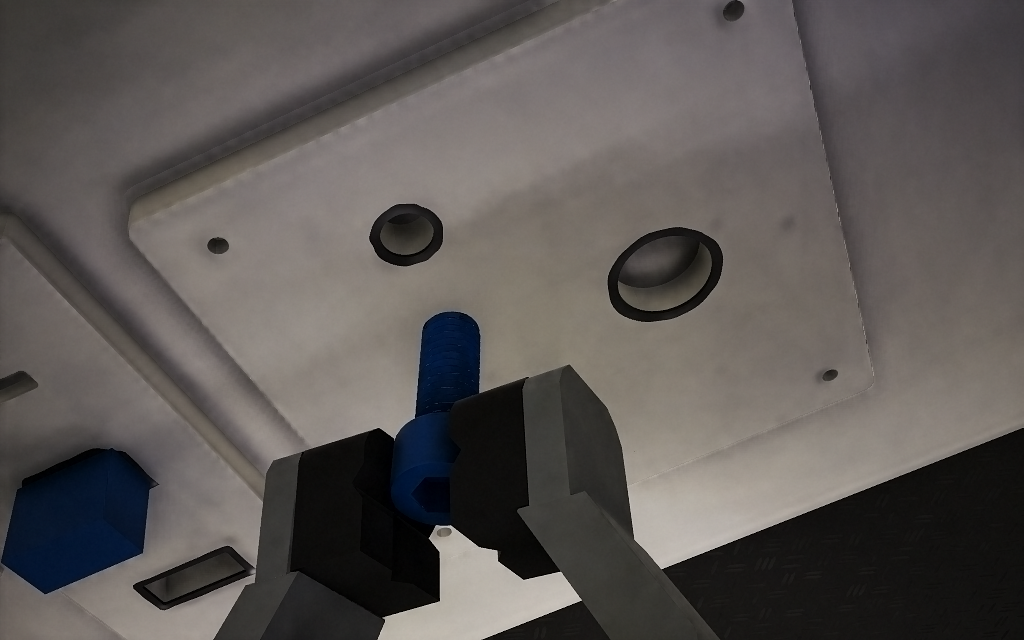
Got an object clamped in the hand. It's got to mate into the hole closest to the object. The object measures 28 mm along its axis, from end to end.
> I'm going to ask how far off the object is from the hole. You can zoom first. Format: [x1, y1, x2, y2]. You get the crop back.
[210, 10, 740, 540]
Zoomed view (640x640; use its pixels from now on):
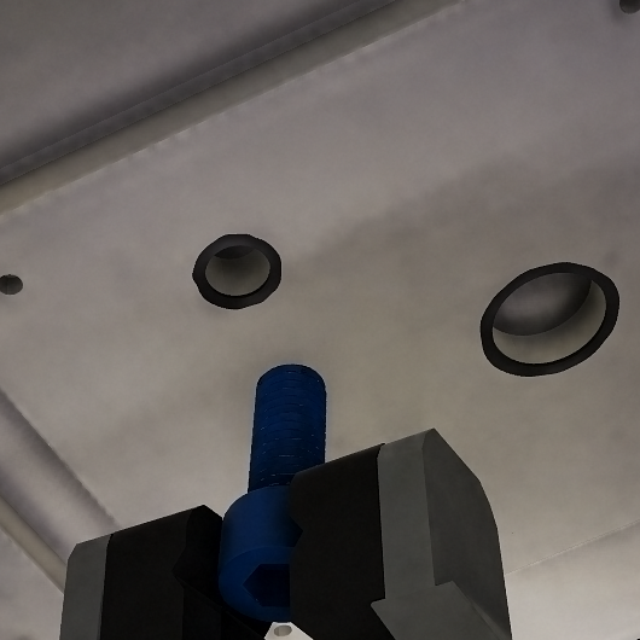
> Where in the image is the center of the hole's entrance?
(238, 272)
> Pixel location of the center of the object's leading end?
(291, 389)
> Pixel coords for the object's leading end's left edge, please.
(256, 392)
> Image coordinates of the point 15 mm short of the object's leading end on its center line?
(286, 487)
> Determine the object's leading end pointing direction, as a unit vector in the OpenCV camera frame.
[-0.01, -0.69, 0.73]
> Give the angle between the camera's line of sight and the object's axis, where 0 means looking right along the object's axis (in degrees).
44°
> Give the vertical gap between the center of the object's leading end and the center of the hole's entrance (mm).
35.0 mm
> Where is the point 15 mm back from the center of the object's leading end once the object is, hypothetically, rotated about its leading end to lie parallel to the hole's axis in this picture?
(311, 482)
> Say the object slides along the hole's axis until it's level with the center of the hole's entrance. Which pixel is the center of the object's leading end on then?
(255, 220)
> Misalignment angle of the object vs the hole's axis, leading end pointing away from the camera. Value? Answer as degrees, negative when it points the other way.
-1
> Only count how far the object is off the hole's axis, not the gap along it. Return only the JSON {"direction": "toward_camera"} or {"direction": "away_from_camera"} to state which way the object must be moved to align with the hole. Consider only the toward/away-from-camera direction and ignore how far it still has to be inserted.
{"direction": "away_from_camera"}
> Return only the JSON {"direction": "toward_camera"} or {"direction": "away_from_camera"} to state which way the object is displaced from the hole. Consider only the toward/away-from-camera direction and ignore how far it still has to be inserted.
{"direction": "toward_camera"}
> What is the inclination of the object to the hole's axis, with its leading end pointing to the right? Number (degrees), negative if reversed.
10
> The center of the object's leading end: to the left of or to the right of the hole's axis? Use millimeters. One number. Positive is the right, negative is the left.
3.8
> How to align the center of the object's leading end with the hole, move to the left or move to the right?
Left
